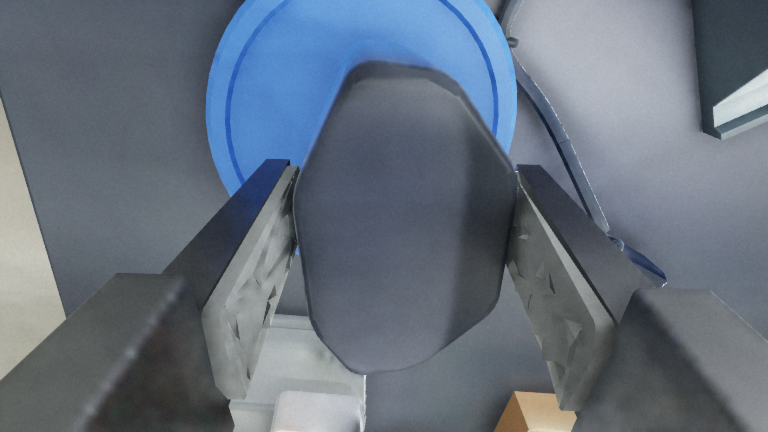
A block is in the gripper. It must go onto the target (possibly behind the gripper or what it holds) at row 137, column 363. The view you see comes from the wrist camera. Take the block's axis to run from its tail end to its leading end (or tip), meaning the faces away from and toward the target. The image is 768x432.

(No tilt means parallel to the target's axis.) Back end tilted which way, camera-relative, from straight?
Toward the camera.
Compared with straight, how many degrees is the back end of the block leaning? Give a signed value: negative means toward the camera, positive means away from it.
-3°
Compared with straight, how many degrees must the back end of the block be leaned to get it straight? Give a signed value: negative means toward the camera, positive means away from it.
+3°
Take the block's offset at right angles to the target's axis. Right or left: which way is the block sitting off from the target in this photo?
right
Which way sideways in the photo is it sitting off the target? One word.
right
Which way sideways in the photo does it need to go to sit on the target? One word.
left
